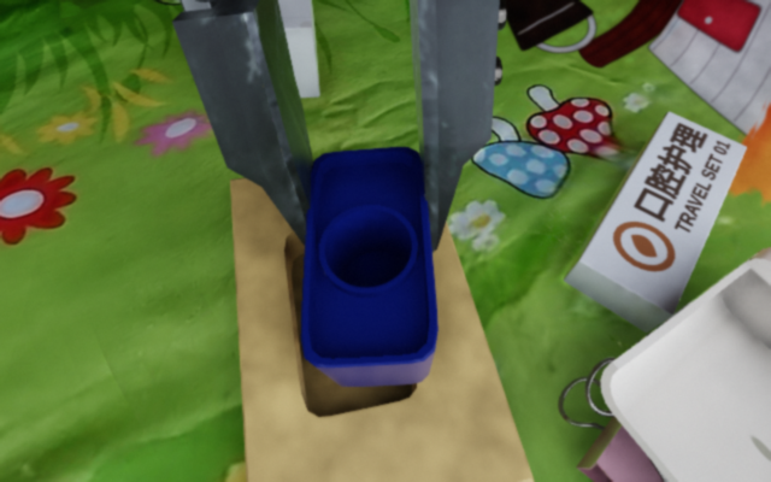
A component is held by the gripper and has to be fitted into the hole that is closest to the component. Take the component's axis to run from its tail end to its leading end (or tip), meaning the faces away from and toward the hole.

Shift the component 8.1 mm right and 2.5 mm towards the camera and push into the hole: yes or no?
No. That move goes the wrong way. Tilt the component's tail end 7° right and 3° away from the camera, pivoting on its leading end. Turn it 10° counterclockwise, as seen from its tail end. Move the component 8.1 mm left and 2.5 mm towards the camera. Then push it straight in.

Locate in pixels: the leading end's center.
(378, 290)

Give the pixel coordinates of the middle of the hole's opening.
(346, 306)

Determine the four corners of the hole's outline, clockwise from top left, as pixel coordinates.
(281, 231), (378, 216), (423, 395), (303, 421)

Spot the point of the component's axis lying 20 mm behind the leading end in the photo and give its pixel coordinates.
(369, 253)

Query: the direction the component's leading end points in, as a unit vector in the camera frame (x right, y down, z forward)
[0.08, 0.47, 0.88]

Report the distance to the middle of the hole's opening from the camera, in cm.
11.7 cm

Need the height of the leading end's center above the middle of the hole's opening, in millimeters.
3.4 mm

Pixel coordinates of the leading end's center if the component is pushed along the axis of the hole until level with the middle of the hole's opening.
(378, 296)

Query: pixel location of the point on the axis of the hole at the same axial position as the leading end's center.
(345, 300)

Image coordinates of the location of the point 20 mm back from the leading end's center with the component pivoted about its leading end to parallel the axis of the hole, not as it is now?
(380, 249)
